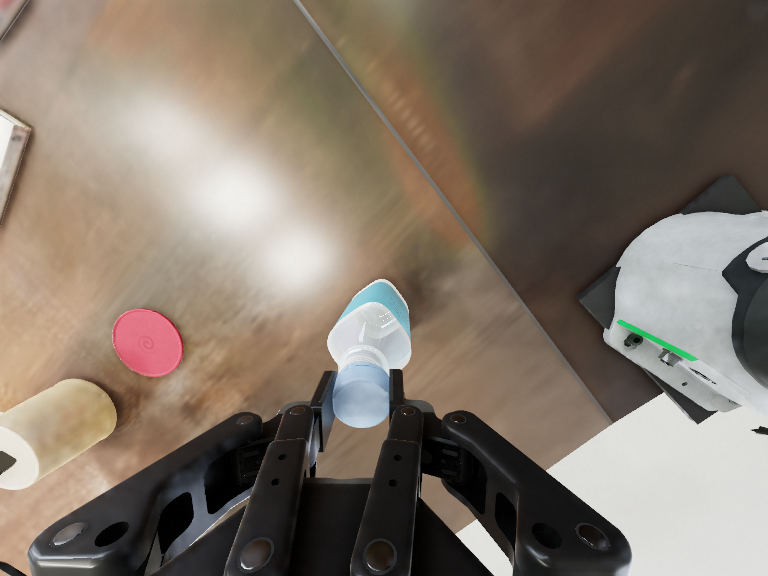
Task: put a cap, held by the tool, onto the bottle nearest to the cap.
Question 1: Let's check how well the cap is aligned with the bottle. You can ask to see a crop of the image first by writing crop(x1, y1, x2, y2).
crop(310, 340, 410, 440)
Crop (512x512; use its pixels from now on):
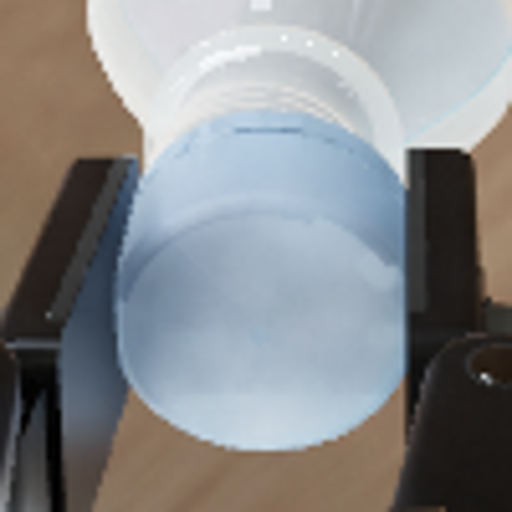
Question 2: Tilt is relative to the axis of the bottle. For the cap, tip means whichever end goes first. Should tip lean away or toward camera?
away
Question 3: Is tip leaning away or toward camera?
toward
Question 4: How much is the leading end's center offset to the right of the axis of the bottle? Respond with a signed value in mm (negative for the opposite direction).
2
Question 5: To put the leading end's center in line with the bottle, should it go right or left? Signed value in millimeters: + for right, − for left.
-2
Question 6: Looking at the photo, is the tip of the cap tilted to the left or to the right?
To the left.
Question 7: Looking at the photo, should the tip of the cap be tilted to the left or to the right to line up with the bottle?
To the right.
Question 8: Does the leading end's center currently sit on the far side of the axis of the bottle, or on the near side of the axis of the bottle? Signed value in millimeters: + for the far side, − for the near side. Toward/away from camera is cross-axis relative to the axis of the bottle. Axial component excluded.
-4
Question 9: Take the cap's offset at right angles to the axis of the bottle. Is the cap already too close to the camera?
Yes
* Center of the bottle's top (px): (253, 219)
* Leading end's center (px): (273, 232)
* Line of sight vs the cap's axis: 36.3°
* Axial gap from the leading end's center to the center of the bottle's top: 7 mm
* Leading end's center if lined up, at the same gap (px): (243, 255)
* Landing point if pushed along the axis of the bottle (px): (282, 196)
